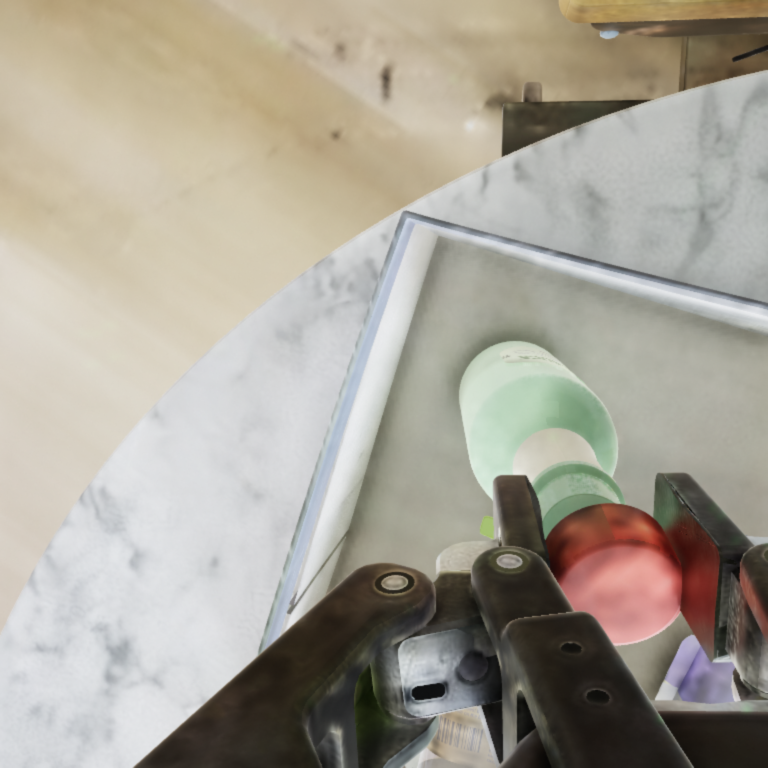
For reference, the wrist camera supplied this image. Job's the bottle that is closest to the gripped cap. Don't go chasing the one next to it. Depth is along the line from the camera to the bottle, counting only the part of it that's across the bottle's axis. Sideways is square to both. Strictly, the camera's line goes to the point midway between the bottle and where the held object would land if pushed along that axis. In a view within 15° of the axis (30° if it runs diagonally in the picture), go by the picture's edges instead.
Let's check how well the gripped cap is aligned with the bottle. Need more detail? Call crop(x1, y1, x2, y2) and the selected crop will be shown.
crop(460, 420, 690, 650)
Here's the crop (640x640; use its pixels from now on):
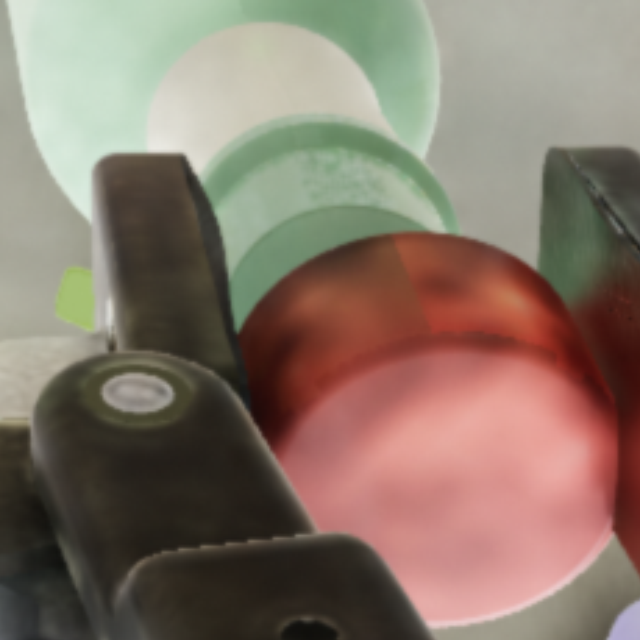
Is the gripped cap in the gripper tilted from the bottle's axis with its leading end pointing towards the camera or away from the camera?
Towards
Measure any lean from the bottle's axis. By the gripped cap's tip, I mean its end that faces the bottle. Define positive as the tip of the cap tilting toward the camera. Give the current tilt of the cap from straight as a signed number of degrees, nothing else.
15
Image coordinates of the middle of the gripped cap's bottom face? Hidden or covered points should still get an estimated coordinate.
(402, 377)
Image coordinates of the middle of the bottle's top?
(350, 330)
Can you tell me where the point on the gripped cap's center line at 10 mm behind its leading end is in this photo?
(434, 460)
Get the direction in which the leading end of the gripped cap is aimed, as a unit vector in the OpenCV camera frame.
[0.03, -0.39, 0.92]
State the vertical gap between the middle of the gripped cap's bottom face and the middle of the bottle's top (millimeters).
12.1 mm
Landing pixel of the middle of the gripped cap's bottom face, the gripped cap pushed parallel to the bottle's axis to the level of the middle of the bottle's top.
(379, 322)
